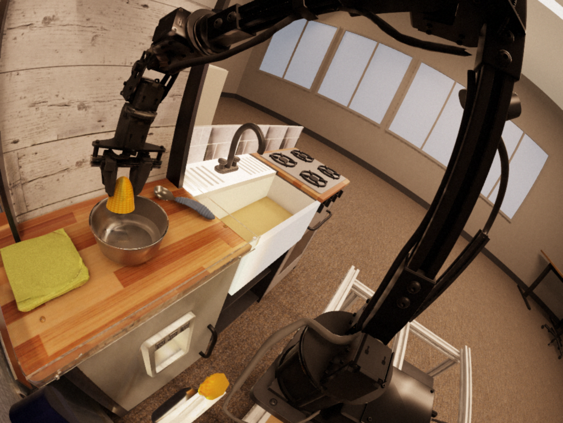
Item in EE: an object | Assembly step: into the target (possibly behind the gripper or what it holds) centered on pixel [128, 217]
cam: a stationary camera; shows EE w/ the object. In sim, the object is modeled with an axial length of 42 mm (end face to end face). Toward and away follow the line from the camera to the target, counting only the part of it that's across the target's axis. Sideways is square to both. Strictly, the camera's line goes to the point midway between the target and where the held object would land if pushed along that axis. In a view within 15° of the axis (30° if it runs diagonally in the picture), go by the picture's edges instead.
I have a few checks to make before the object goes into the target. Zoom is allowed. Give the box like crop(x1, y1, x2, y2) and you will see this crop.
crop(40, 140, 190, 290)
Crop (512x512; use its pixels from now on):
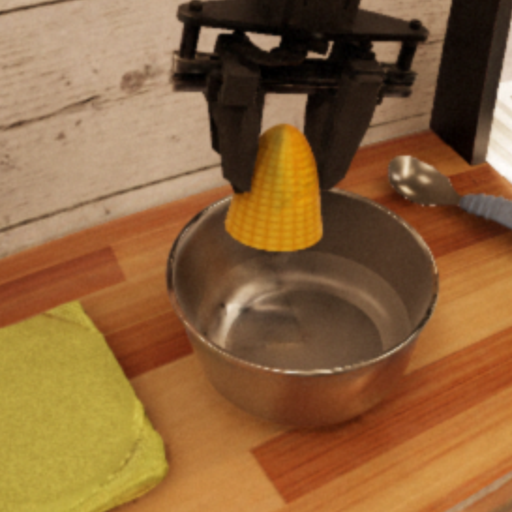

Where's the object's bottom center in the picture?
[273, 226]

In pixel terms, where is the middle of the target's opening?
[301, 265]

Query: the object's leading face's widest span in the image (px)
98 px

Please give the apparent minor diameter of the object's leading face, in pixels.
46 px

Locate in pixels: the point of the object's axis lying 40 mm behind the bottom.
[285, 129]

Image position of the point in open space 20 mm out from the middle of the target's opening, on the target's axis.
[302, 225]

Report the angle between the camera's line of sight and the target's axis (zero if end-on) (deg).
50 deg

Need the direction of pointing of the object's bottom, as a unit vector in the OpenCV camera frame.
[-0.35, 0.89, 0.31]

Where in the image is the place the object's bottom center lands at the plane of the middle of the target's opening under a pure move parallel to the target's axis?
[274, 262]

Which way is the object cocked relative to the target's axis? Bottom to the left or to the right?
Left

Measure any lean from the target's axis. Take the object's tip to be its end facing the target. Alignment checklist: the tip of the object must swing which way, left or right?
right

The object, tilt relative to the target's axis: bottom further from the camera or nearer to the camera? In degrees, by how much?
Nearer, 11 deg

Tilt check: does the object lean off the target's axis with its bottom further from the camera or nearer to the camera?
Nearer
